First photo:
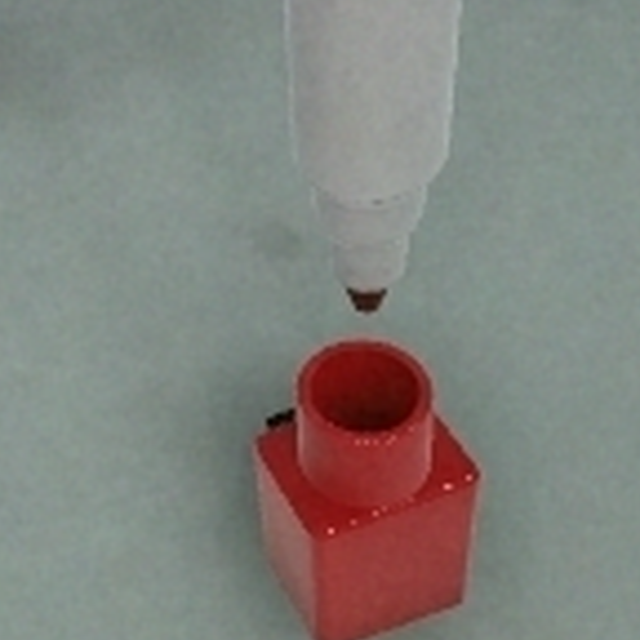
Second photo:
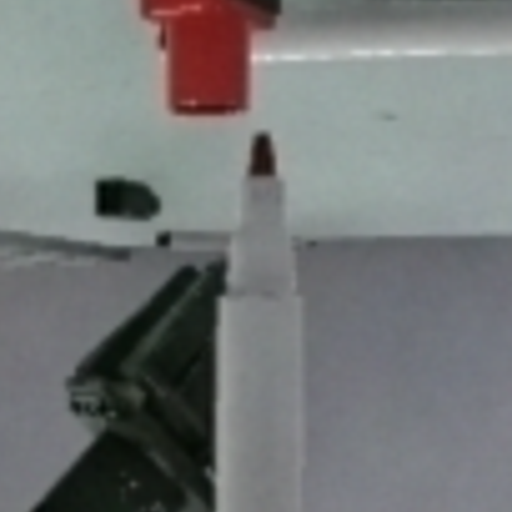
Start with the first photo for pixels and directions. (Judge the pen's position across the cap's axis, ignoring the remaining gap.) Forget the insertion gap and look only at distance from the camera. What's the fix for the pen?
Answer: Move it toward the camera.
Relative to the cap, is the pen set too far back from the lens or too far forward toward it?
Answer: Too far back from the lens, 6 mm.
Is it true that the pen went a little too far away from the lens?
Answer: Yes
